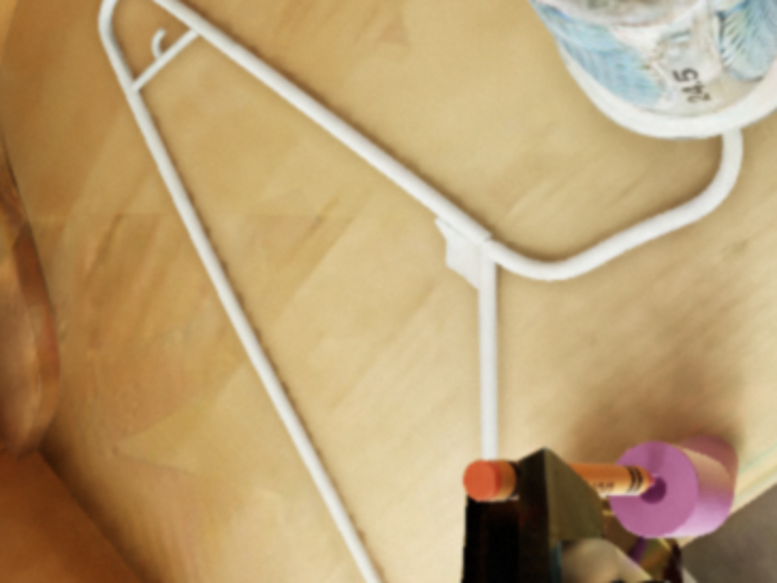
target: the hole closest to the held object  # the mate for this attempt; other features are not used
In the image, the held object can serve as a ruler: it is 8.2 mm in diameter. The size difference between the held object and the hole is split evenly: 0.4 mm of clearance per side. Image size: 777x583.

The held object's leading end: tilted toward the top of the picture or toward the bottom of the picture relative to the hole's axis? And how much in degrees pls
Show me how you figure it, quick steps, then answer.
Leading end at (649, 479)
50 mm back along its center line: (572, 479)
If it were straight, that would be at (581, 468)
The difference has a component of 12.8 px toward the bottom of the picture
At about 4.22 px/mm, that's 12.8 / 4.22 = 3.0 mm
Its rear end leans asin(3.0 / 50) = 3° that way, so its leading end points toward the top of the picture
Answer: 3° up

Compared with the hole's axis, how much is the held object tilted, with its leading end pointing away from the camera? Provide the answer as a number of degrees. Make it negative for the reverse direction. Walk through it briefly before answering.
If it were straight, the held object would be seen about 19° from end-on
It's seen about 22° from end-on
Its rear end leans 22 - 19 = 3° further from the camera, so its leading end points nearer to the camera
Answer: -3
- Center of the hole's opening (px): (652, 489)
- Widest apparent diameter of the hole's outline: 30 px
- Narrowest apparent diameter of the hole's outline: 28 px
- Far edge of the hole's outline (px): (638, 487)
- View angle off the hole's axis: 19°
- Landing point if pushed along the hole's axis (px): (652, 480)
